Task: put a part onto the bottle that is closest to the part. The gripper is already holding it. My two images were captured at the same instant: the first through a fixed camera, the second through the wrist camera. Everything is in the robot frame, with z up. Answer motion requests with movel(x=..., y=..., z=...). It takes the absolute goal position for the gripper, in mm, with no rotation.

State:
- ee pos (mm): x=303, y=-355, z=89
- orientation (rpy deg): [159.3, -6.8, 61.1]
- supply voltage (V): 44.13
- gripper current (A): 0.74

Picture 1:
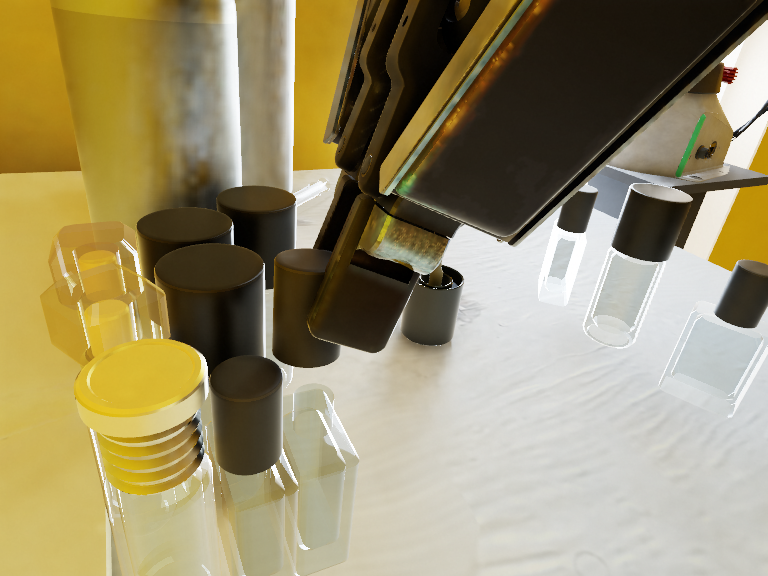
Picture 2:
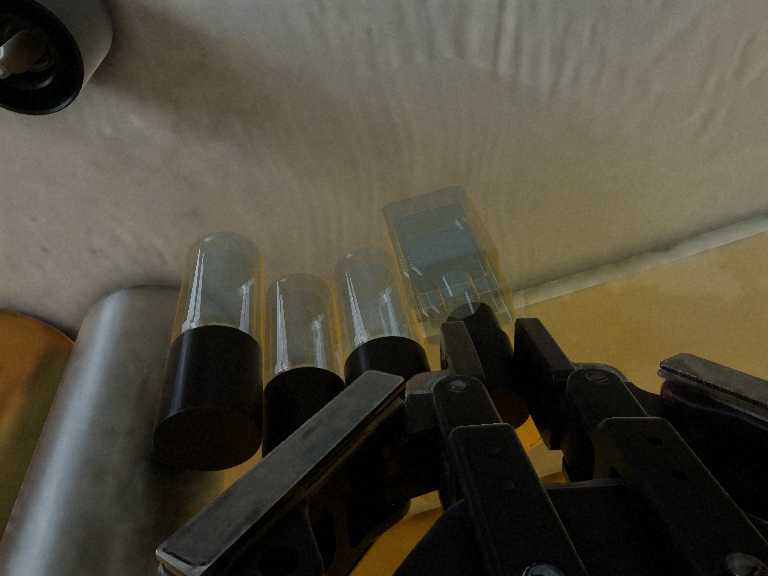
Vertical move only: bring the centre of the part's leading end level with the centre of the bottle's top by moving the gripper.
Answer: movel(x=303, y=-355, z=71)
